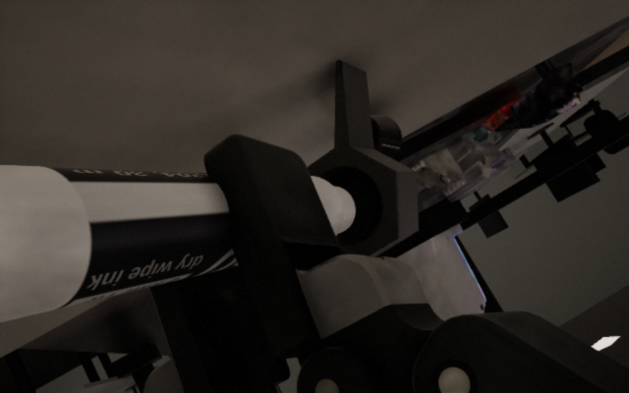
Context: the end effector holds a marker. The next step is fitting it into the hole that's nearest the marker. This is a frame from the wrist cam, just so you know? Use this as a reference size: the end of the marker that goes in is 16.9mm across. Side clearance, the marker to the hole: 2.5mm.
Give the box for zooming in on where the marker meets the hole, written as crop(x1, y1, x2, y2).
crop(180, 70, 430, 320)
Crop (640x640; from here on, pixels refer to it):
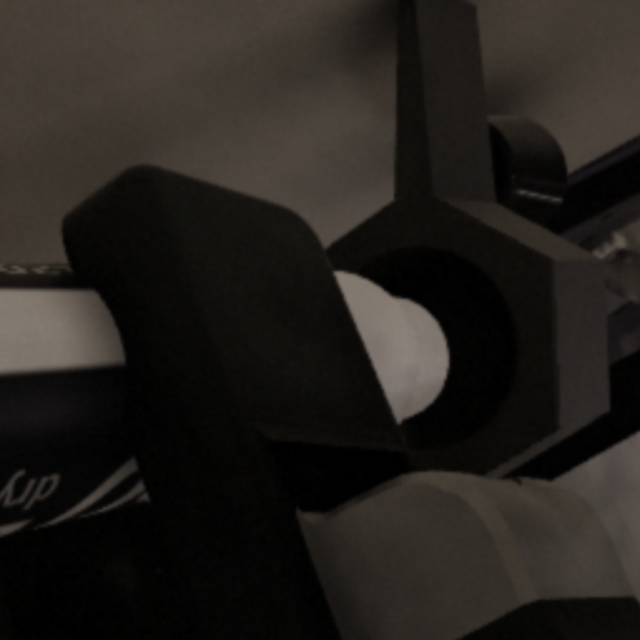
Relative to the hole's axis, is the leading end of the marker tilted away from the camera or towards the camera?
towards
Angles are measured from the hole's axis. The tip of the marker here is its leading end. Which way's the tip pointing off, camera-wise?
Toward the camera.
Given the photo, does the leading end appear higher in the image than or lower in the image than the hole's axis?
lower
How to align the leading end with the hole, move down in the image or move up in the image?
up
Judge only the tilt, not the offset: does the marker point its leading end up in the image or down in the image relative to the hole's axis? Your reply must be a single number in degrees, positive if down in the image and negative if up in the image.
1
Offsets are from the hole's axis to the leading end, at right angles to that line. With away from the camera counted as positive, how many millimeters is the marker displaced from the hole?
-2.7 mm
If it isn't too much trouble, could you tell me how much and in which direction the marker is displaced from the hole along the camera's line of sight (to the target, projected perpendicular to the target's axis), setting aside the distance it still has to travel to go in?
2.7 mm toward the camera
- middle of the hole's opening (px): (419, 348)
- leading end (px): (392, 358)
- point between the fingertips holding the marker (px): (91, 296)
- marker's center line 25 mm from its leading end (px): (267, 370)
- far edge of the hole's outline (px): (327, 361)
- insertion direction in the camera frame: [0.40, -0.04, 0.92]
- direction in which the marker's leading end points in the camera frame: [0.45, -0.02, 0.89]
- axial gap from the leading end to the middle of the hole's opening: 1.49 cm
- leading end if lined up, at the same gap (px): (366, 355)
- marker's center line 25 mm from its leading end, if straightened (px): (282, 375)
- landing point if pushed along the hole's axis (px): (443, 350)
